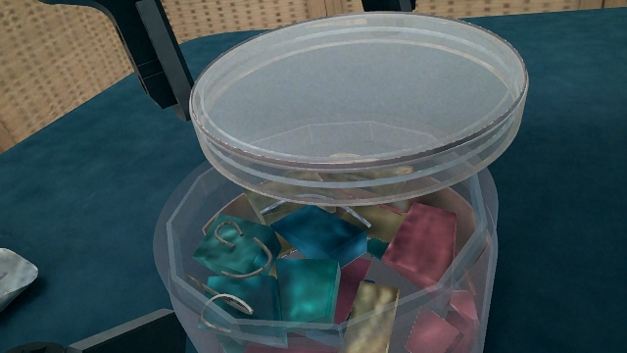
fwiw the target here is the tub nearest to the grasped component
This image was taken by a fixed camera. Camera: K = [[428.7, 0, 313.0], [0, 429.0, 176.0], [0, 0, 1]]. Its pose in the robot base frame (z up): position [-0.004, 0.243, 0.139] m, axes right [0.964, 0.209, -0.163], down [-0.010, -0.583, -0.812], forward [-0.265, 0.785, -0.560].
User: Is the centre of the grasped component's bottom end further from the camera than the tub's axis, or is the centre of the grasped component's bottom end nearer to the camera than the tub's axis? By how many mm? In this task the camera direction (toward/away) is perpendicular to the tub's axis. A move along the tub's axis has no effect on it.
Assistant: Further, 26.7 mm
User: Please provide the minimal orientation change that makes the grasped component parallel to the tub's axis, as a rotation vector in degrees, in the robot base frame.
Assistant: [-3, -3, 0]
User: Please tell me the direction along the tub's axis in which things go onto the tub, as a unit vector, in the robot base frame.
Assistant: [0.00, 0.00, -1.00]
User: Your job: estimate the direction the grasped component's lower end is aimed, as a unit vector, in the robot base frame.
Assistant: [-0.06, 0.06, -1.00]
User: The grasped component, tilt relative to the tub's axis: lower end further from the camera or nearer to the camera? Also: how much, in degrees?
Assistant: Further, 4 degrees
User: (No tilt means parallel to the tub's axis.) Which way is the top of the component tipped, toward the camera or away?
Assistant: toward
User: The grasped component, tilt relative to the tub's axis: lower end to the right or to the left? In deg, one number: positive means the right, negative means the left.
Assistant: -3
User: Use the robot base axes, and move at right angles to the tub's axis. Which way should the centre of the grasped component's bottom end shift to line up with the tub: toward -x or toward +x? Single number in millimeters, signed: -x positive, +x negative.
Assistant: 7.5
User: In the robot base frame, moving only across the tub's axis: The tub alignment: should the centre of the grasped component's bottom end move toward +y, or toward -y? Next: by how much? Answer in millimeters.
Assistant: -y, 29.4 mm
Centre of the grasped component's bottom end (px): (352, 102)
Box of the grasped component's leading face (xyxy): [199, 41, 520, 207]
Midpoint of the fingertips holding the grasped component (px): (304, 81)
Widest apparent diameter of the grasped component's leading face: 323 px
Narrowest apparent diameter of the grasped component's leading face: 165 px
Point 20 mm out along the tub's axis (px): (307, 136)
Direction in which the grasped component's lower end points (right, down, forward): [0.12, 0.78, 0.62]
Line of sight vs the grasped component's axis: 61 degrees
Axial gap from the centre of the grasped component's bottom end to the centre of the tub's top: 15.0 mm
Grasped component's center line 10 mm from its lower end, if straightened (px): (348, 72)
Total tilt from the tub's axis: 5 degrees
